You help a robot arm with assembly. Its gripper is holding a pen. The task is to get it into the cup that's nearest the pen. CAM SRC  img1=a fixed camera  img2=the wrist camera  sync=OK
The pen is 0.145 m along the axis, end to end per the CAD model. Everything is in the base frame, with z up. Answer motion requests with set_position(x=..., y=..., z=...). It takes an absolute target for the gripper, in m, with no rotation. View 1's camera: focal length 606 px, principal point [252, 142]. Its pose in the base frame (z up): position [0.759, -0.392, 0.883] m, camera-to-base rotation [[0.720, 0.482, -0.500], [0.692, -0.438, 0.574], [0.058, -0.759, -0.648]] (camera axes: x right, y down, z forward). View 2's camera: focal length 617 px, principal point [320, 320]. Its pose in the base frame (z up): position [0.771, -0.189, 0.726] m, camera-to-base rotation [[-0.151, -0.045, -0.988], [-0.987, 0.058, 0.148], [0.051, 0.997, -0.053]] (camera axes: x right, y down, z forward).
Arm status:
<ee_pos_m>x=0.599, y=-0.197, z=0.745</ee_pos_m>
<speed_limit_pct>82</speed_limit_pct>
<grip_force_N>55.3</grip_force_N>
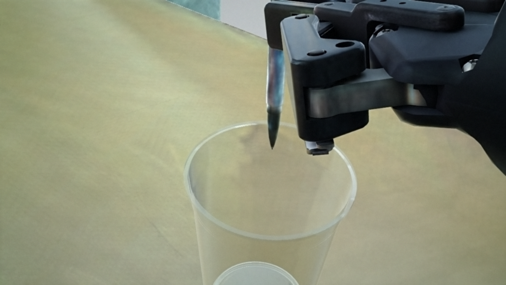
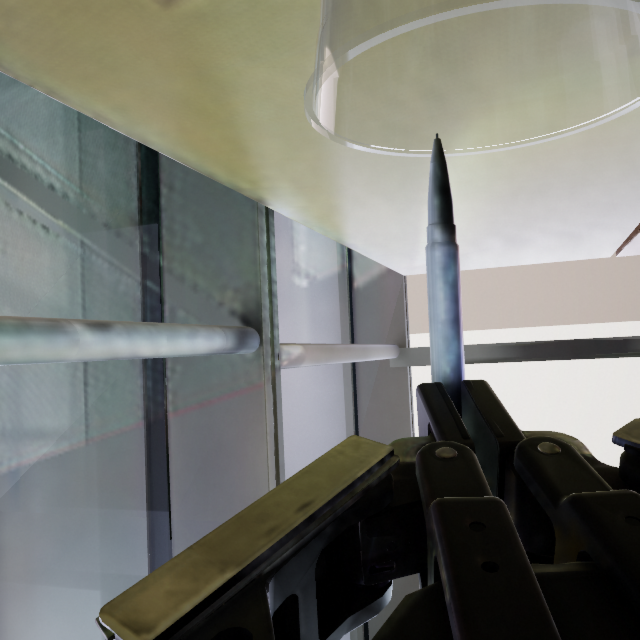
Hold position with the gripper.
set_position(x=0.599, y=-0.197, z=0.745)
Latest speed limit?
82%
